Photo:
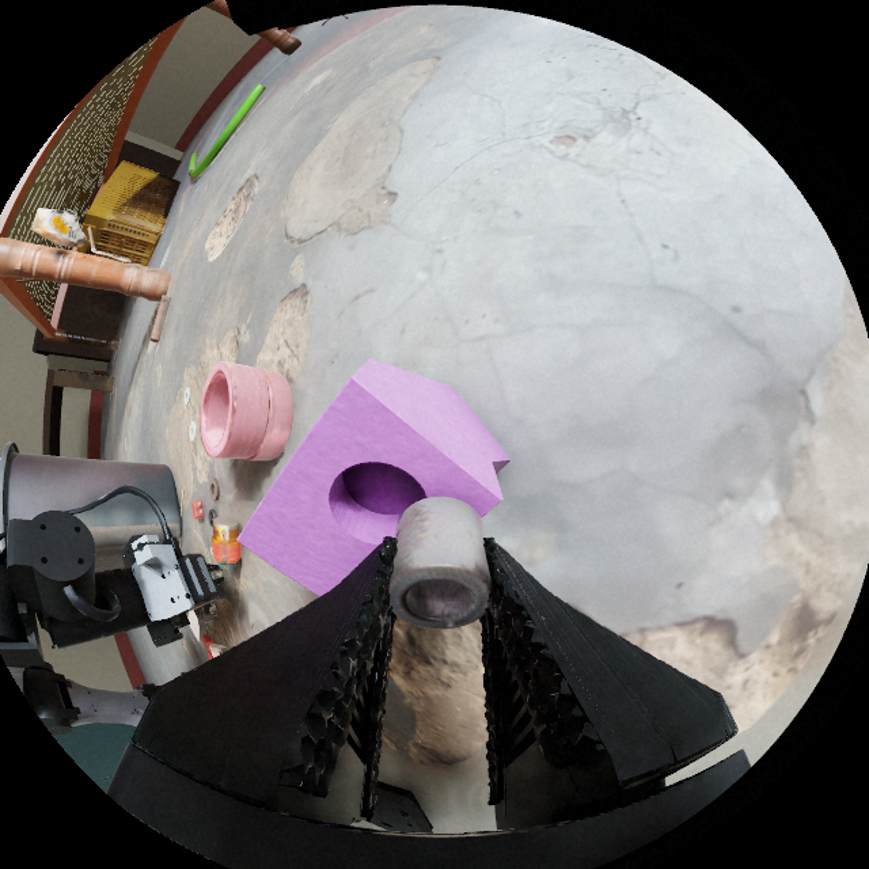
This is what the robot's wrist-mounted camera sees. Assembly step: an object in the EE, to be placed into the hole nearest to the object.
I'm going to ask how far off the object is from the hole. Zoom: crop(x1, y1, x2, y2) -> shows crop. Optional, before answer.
crop(310, 350, 630, 670)
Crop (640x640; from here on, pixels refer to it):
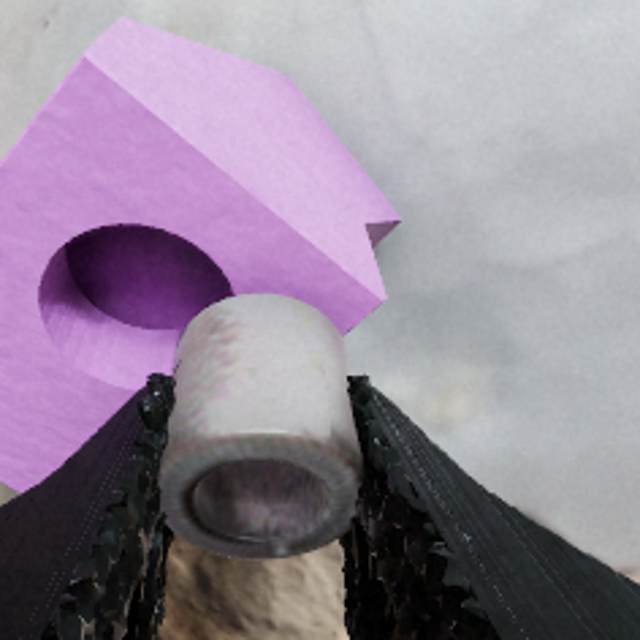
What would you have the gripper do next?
Move the object 20.5 mm to the left and 5.5 mm toward the viewer. Then guide it straight in.
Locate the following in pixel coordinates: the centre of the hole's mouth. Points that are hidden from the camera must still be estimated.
(136, 314)
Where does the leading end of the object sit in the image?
(260, 361)
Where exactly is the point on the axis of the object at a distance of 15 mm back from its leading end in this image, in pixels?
(260, 427)
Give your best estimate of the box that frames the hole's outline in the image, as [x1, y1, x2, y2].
[39, 223, 237, 390]
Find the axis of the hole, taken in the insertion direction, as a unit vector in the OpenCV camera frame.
[0.01, -0.38, 0.92]
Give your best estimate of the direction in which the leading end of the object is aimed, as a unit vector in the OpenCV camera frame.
[0.01, -0.40, 0.92]
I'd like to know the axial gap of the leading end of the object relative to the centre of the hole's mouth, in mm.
1.1
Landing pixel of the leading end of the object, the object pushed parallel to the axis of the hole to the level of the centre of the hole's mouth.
(260, 357)
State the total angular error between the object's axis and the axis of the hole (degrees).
1
